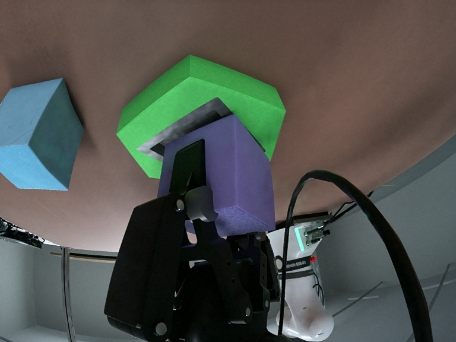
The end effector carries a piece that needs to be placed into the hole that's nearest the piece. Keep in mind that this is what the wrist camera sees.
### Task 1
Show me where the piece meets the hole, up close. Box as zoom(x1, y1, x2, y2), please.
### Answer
zoom(100, 60, 320, 280)
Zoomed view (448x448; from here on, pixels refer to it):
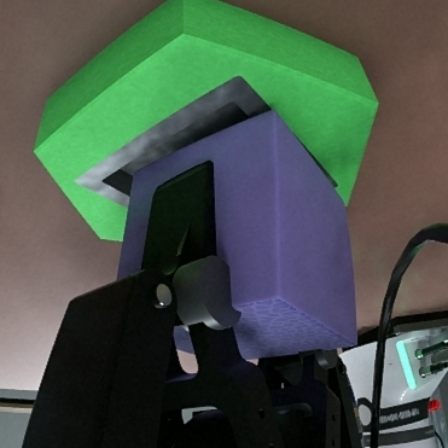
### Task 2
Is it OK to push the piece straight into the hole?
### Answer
Not yet. Swing the piece's back end 7.8 degrees to the right, pivoting on its leading end. Move the piece 12 mm to the left and 4 mm away from the viewer. Then slide it straight in.
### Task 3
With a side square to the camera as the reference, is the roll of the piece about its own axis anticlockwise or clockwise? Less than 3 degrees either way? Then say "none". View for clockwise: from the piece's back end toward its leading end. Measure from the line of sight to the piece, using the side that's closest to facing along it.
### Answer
Anticlockwise
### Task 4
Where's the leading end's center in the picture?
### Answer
(244, 186)
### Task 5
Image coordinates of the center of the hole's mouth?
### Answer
(213, 181)
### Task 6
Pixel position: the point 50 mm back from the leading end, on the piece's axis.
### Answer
(241, 311)
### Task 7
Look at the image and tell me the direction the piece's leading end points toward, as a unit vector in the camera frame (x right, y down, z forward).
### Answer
[0.00, -0.87, 0.50]
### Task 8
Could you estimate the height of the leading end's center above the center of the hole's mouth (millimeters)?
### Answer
6 mm
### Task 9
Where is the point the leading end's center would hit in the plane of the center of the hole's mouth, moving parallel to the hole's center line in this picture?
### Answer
(242, 173)
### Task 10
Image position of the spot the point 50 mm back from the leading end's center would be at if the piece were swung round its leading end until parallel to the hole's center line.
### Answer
(262, 311)
